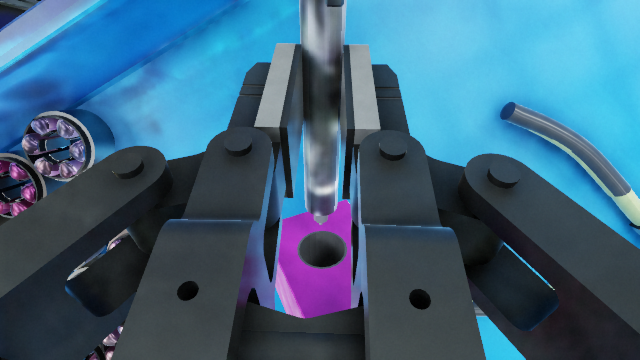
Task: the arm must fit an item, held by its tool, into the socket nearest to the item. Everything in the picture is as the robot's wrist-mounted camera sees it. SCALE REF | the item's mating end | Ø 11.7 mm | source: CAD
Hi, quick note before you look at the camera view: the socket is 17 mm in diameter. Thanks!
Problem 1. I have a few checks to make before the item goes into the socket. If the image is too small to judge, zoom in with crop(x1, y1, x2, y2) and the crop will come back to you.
crop(240, 130, 420, 310)
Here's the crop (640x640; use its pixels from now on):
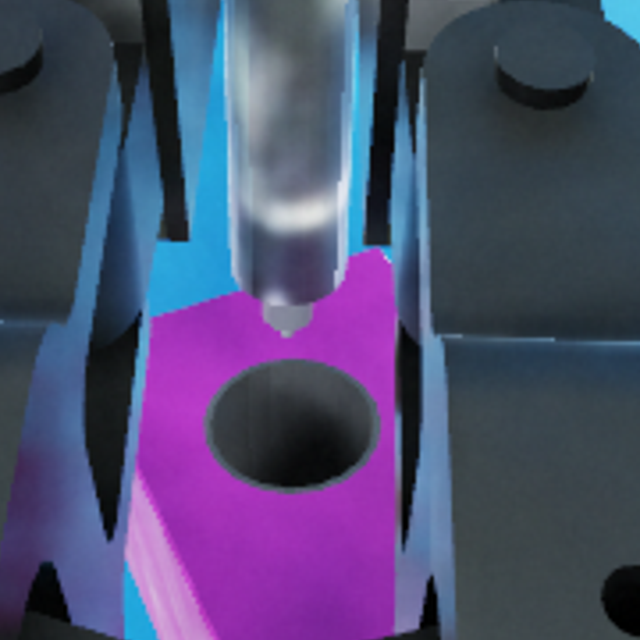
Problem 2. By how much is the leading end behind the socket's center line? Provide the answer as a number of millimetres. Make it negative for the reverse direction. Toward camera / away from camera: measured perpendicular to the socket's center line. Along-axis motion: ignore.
7.8
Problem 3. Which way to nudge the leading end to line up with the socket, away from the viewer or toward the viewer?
Toward
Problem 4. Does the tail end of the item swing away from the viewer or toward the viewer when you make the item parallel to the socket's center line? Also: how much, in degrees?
Away, 1 degree
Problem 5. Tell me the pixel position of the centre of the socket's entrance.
(292, 422)
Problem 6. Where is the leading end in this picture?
(287, 335)
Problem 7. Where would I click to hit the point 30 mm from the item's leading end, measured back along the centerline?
(289, 107)
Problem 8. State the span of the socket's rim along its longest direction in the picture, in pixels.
163 px
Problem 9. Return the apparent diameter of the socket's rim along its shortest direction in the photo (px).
123 px
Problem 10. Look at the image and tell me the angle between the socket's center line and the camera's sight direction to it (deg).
42 degrees
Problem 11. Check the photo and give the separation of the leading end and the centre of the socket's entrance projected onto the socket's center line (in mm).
5.0 mm
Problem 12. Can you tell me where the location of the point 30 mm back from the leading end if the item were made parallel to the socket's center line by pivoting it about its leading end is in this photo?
(284, 104)
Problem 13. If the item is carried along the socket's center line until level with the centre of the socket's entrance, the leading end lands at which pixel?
(288, 368)
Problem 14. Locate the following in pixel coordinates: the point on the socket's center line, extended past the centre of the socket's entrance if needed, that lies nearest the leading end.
(291, 389)
